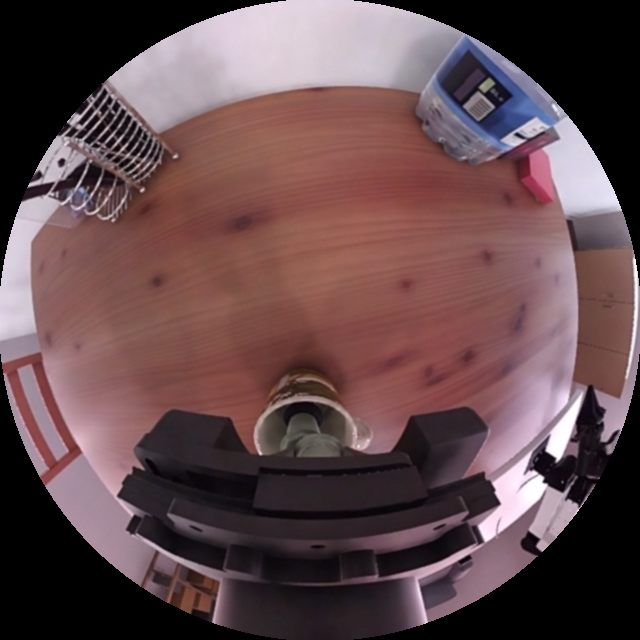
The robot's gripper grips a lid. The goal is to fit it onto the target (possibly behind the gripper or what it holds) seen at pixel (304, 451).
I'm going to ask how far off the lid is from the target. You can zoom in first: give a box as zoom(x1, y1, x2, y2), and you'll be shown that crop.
zoom(260, 390, 370, 500)
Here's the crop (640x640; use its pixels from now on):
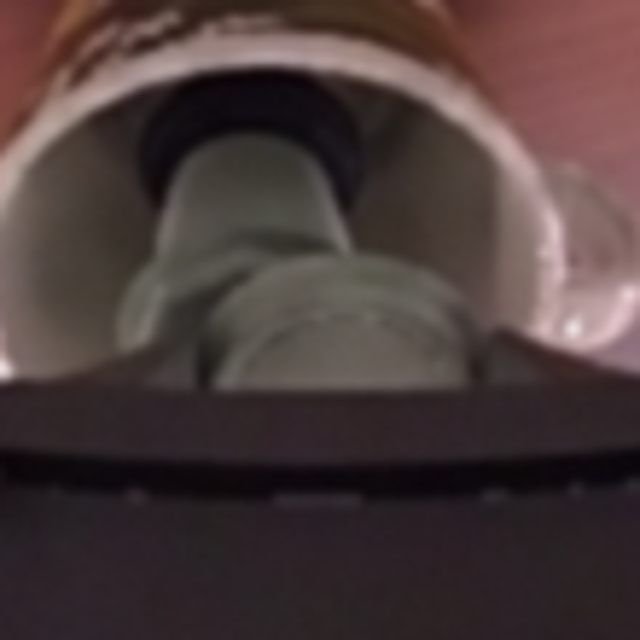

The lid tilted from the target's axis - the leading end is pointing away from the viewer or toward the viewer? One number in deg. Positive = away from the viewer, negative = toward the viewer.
9

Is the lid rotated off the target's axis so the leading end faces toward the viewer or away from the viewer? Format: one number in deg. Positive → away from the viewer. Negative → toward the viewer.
9

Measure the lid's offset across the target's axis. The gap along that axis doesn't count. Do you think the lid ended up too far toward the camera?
Yes

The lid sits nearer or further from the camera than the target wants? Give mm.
Nearer, 2.1 mm.

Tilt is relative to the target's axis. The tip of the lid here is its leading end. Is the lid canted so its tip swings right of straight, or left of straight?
Right
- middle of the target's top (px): (257, 357)
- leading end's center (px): (343, 378)
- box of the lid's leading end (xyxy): [193, 252, 492, 490]
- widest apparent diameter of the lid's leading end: 300 px
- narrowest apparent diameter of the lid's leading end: 237 px
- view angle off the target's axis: 41°
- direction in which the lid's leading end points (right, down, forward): [-0.02, 0.05, 1.00]
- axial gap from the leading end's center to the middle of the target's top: 7.9 mm
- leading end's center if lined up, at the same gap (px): (259, 396)
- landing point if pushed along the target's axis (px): (338, 339)
